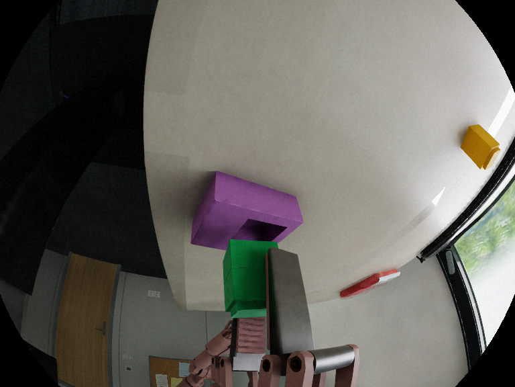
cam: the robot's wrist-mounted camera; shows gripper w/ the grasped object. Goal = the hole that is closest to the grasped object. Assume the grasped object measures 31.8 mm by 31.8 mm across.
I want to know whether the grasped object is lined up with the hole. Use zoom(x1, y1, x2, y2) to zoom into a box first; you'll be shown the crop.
zoom(160, 210, 330, 380)
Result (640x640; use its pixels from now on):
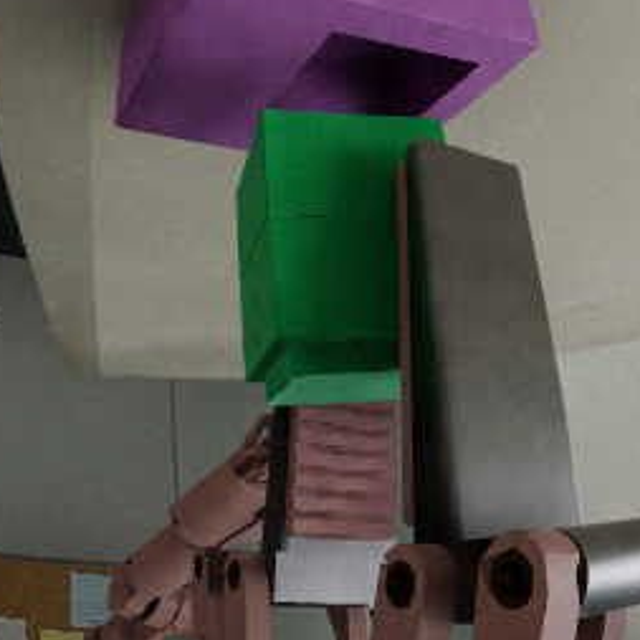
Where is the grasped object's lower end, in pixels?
(332, 159)
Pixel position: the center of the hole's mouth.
(367, 91)
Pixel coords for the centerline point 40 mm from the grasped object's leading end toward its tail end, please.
(358, 369)
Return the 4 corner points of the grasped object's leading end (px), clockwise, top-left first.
(262, 108), (442, 117), (387, 198), (235, 194)
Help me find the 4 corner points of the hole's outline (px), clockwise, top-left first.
(332, 30), (481, 63), (394, 137), (259, 115)
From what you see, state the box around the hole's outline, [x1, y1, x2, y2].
[259, 30, 481, 137]
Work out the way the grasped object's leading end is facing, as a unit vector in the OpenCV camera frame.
[-0.13, -0.68, 0.72]
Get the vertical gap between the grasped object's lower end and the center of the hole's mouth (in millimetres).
16.8 mm
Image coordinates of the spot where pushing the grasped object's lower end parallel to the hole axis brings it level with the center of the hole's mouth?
(325, 83)
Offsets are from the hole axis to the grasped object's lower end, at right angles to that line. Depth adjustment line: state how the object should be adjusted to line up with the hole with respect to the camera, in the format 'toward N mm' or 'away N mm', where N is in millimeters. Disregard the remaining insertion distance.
away 5.2 mm
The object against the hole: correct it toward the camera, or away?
away
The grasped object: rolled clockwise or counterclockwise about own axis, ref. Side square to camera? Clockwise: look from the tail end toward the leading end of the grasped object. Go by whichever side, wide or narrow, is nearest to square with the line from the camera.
Clockwise
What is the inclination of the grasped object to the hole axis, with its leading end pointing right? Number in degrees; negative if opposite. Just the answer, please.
-1
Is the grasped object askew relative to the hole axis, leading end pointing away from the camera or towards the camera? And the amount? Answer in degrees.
Away, 4 degrees
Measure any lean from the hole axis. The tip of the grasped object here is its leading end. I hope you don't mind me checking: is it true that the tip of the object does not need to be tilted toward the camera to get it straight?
No
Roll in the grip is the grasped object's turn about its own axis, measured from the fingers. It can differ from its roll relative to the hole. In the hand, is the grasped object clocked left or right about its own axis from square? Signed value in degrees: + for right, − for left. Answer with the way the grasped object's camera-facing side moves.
-14
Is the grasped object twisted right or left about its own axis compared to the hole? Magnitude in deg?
Left, 13 degrees
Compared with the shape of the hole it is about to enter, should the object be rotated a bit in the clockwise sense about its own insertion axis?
Yes
